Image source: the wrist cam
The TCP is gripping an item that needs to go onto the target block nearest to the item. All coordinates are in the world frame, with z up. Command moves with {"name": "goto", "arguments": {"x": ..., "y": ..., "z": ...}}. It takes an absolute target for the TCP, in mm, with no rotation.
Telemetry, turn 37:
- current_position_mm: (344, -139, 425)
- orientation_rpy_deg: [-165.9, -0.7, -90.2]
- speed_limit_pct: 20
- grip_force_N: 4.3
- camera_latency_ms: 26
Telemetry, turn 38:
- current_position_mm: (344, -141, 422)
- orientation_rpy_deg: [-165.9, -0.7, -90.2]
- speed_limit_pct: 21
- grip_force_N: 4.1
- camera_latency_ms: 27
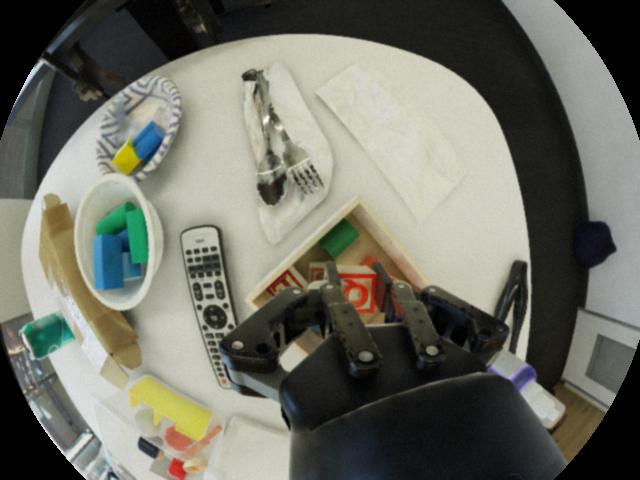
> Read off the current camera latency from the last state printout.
27 ms
